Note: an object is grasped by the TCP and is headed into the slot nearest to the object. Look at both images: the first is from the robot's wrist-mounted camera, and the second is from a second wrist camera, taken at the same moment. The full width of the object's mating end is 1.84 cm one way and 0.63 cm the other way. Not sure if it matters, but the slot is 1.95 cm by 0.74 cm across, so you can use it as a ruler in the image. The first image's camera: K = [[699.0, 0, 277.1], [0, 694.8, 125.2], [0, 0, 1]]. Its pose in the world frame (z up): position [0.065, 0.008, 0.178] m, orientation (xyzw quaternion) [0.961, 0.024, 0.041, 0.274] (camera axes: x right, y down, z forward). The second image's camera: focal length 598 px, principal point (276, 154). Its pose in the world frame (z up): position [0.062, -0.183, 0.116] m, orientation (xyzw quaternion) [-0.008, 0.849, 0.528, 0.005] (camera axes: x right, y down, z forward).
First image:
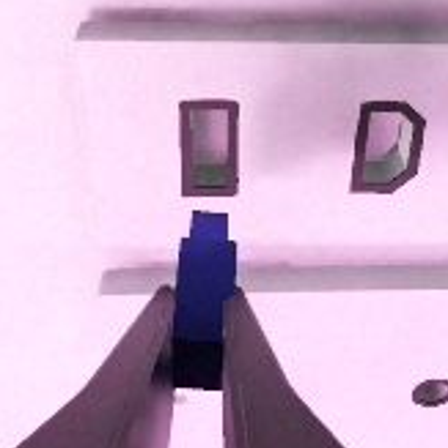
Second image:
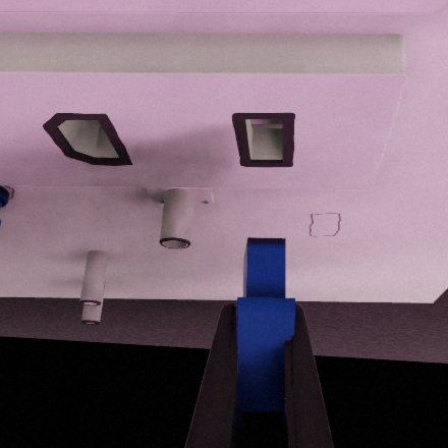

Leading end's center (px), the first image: (204, 254)
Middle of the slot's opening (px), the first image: (209, 150)
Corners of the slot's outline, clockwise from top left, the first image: (190, 109), (227, 109), (227, 188), (192, 188)
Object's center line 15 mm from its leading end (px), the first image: (201, 311)
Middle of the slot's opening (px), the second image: (265, 142)
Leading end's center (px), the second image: (263, 249)
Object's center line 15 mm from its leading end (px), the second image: (261, 336)
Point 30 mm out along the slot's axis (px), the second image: (261, 286)
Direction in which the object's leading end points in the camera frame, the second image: [0.01, -0.93, 0.36]
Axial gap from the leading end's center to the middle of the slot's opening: 24.8 mm
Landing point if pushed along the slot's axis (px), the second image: (266, 128)
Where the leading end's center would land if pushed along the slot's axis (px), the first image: (207, 173)
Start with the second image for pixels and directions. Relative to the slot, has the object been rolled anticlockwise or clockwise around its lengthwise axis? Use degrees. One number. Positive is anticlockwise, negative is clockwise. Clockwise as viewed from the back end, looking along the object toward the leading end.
-6.0
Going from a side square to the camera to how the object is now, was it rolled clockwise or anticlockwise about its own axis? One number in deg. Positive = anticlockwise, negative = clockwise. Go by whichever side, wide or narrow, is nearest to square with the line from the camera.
-3.7
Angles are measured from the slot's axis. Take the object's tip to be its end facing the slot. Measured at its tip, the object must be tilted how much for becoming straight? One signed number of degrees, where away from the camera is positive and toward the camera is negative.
+5.4°
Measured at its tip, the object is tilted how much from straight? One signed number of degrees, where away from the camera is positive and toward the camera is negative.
-5.4°
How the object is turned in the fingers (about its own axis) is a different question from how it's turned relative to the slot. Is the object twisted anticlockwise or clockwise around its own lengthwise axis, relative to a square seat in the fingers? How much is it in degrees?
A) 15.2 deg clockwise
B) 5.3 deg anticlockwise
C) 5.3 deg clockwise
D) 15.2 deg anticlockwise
C
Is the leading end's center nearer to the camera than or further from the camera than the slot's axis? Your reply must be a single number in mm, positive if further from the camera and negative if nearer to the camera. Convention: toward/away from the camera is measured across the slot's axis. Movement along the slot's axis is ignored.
-5.9
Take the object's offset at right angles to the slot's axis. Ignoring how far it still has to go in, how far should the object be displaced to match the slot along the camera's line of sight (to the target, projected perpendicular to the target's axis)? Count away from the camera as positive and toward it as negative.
+5.9 mm
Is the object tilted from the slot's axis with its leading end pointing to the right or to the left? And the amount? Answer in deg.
0.9 deg left
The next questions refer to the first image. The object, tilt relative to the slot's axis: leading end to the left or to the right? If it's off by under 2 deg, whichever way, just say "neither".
neither
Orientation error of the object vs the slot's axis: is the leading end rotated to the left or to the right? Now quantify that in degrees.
0.8 deg right
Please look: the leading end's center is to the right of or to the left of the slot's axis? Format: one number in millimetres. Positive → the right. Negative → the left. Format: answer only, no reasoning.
-0.3
